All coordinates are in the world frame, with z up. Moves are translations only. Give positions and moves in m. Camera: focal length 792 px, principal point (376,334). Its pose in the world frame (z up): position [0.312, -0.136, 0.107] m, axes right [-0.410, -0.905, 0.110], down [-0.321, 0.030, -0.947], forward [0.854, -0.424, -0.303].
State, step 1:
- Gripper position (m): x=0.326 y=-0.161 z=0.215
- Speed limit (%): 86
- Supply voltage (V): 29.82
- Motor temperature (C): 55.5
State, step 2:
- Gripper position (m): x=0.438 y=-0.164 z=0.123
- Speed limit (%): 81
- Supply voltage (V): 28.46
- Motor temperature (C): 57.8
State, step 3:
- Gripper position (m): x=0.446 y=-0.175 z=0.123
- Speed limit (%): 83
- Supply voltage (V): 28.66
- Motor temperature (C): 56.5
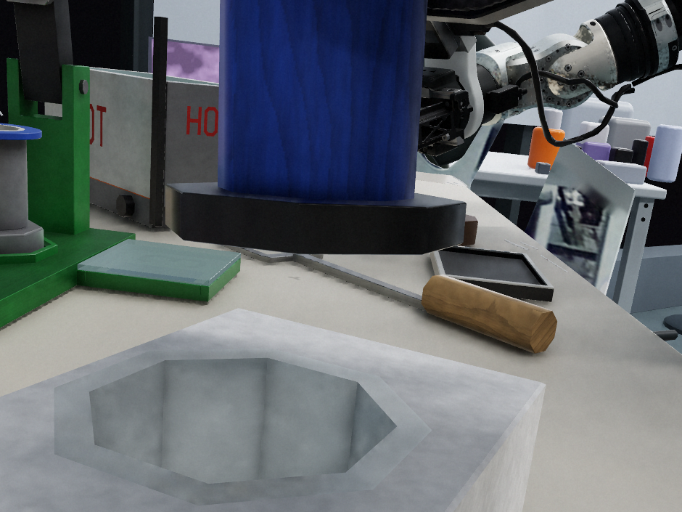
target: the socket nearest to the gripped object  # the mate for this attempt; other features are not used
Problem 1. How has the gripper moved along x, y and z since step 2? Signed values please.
x=0.008 y=-0.011 z=0.000

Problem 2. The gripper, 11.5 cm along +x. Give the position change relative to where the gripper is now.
x=0.115 y=0.000 z=0.000

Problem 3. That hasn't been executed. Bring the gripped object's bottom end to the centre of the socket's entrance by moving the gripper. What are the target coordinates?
x=0.444 y=-0.164 z=0.093
